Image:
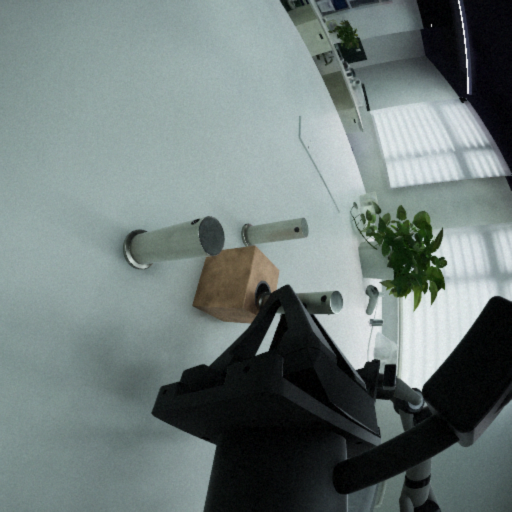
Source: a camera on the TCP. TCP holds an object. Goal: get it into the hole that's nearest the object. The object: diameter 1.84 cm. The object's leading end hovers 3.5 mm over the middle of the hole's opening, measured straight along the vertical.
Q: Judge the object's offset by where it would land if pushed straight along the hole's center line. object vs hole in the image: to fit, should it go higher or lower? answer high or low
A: high

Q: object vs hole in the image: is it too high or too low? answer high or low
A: low

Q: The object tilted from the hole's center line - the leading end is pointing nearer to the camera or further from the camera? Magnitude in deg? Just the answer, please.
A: further, 21°

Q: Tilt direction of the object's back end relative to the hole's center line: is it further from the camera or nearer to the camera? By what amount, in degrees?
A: nearer, 21°

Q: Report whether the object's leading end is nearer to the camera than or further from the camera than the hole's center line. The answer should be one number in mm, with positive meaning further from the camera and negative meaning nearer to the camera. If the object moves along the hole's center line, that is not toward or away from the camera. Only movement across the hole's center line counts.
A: -2.7

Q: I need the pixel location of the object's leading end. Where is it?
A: (265, 303)

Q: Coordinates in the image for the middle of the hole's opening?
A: (263, 297)

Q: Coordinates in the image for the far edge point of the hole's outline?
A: (270, 297)

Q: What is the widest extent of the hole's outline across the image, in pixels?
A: 28 px

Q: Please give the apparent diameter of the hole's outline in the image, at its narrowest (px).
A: 14 px

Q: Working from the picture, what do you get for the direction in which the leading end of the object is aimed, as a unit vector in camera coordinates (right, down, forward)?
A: [-0.61, 0.15, 0.78]

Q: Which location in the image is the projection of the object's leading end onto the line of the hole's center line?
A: (267, 297)

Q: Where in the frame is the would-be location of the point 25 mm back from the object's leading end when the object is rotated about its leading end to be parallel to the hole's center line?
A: (297, 303)
